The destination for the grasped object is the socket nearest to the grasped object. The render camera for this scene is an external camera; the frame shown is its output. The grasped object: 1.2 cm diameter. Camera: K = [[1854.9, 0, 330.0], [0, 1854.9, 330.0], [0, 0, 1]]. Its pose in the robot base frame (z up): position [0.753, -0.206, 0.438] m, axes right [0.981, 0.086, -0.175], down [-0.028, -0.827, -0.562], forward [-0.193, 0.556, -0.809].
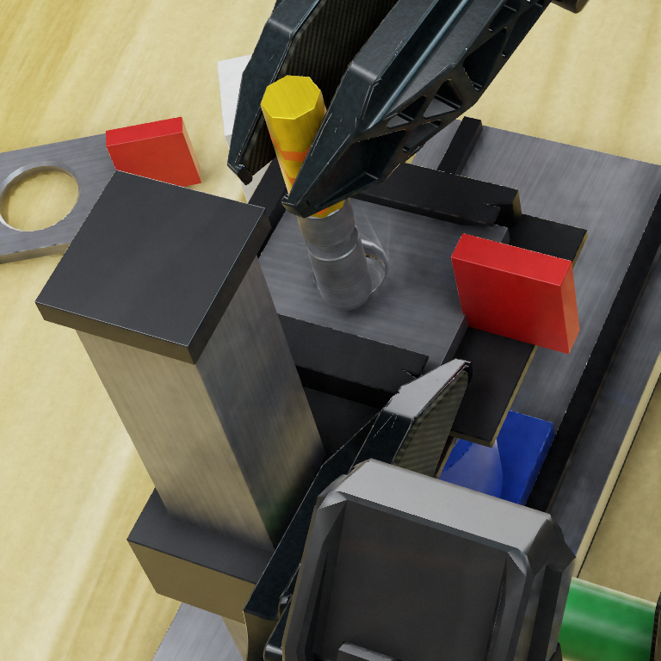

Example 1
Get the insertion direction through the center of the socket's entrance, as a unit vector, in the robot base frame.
[0.00, 0.00, -1.00]

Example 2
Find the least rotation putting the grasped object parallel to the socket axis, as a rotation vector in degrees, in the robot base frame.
[1, 0, 0]

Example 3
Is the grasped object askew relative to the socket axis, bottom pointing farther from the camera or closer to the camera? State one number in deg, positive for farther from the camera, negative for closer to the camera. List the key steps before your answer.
If it were straight, the grasped object would be seen about 37° from end-on
It's seen about 38° from end-on
Its top leans 38 - 37 = 1° farther from the camera, so its bottom points closer to the camera
Answer: -1

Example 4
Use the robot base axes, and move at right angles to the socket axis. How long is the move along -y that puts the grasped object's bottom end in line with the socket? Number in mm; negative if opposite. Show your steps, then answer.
Move right ≈ 2.1 mm, along [0.95, 0.30, 0.00]
Move farther from the camera ≈ 7.5 mm, along [-0.30, 0.95, 0.00]
y: 2.1 × 0.3 + 7.5 × 0.95 = 7.8 mm
Answer: -7.8

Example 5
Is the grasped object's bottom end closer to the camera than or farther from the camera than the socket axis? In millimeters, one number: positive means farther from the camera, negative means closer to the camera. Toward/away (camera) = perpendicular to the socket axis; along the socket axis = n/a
-7.5

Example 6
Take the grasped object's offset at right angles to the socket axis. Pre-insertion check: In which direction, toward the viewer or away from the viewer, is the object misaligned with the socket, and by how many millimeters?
Toward the viewer, 7.5 mm

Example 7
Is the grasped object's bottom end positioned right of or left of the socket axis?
left

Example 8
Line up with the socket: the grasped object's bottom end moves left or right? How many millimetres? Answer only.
2.1 mm right

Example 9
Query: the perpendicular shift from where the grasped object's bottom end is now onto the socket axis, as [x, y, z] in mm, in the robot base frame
[-0.3, 7.8, 0.0]

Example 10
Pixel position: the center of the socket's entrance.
(351, 269)

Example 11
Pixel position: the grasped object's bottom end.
(348, 292)

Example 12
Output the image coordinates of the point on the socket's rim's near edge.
(359, 297)

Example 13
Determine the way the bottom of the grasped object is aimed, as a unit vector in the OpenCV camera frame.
[0.18, 0.57, 0.80]

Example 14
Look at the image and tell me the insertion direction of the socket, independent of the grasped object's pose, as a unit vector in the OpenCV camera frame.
[0.18, 0.56, 0.81]

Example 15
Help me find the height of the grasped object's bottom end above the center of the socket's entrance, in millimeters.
1.7

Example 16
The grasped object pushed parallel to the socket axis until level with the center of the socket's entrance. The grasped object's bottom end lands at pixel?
(349, 297)

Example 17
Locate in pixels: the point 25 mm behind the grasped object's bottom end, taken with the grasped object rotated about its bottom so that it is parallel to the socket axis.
(328, 225)

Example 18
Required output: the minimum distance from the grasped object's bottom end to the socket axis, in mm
7.8
